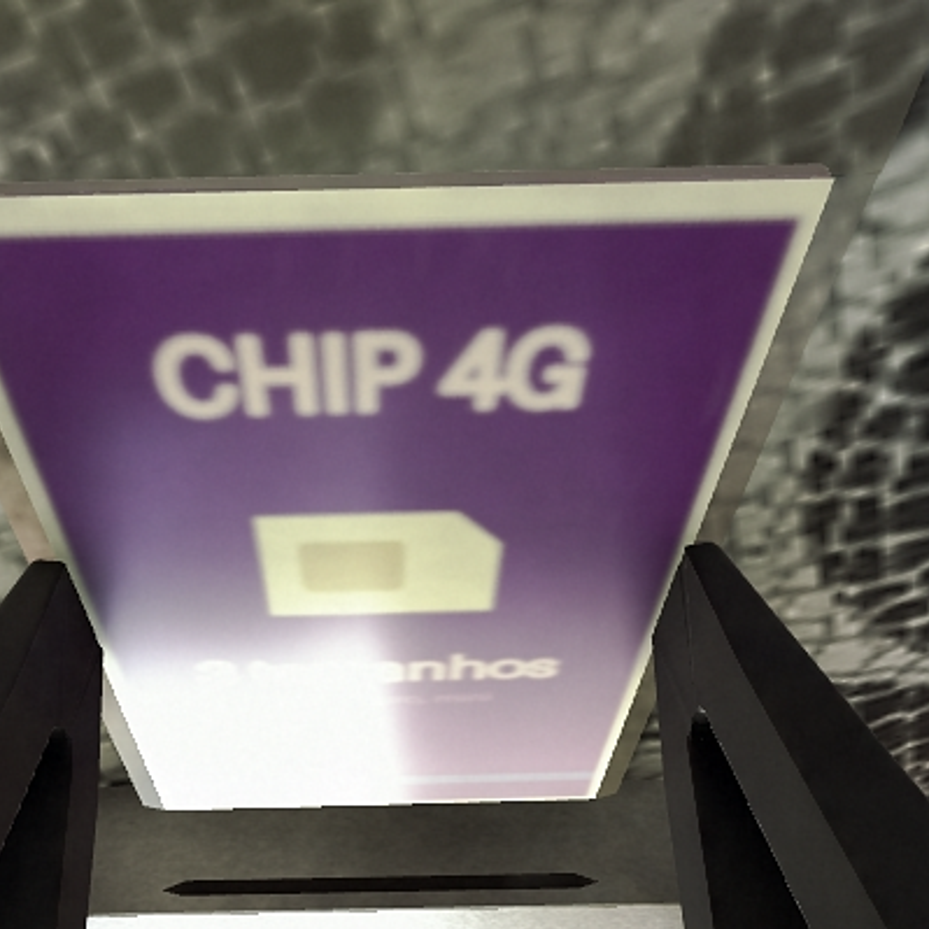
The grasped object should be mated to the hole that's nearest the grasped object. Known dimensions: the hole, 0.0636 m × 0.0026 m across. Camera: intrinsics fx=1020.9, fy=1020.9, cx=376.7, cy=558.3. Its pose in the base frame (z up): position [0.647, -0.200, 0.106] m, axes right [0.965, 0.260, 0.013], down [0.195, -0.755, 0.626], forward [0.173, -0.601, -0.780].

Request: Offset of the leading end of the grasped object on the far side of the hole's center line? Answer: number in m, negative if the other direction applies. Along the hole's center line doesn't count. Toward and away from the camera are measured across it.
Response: 0.000

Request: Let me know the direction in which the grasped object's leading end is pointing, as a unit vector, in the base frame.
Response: [0.27, -0.93, -0.25]

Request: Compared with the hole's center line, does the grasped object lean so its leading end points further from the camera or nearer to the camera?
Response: further

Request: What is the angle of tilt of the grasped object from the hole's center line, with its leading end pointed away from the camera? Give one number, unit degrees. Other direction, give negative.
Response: 14

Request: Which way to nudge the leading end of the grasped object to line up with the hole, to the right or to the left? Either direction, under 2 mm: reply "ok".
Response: ok
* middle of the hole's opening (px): (380, 884)
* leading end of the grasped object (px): (380, 797)
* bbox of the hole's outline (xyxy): [161, 873, 597, 895]
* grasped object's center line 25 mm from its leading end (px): (378, 706)
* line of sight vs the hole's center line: 34°
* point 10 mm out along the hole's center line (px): (379, 842)
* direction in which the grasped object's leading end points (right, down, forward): [0.01, 0.60, 0.80]
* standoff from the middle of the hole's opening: 0.020 m
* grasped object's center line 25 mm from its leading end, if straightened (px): (376, 663)
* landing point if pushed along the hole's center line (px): (382, 886)
